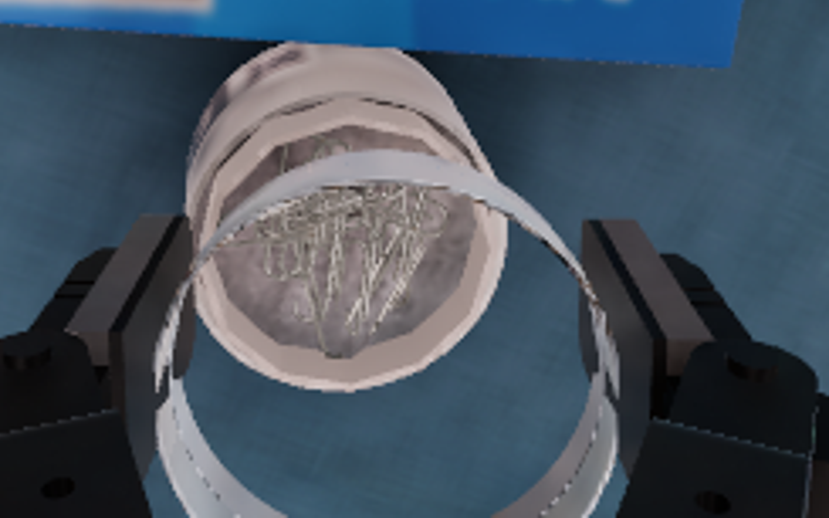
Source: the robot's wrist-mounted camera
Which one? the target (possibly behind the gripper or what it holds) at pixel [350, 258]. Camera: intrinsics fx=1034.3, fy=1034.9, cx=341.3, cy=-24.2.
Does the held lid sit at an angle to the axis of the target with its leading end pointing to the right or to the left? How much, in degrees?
right, 7 degrees

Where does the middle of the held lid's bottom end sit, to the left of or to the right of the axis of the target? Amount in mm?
right, 1.6 mm

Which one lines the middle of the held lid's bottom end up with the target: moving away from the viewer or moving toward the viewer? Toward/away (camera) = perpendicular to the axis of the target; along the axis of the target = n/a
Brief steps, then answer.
Leading end at [384, 351], target at [350, 258]
Gap along the axis ≈ 33.1 mm
Pushed straight on, it lands at [355, 237]
Its miss has a component of 19.1 px toward the viewer
Scale that way ≈ 5.4 px/mm
Offset = 19.1 / 5.4 = 3.5 mm
=> away

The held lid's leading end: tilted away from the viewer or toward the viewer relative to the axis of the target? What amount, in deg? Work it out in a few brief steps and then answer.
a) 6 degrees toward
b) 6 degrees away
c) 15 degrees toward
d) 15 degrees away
Leading end at [384, 351]
10 mm back along its center line: [384, 391]
If it were straight, that would be at [396, 396]
The difference has a component of 7.7 px toward the viewer
At about 6.85 px/mm, that's 7.7 / 6.85 = 1.1 mm
Its tail end leans asin(1.1 / 10) = 6° that way, so its leading end points away from the viewer
=> b
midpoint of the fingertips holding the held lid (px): [385, 286]
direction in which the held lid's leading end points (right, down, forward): [0.04, -0.15, 0.99]
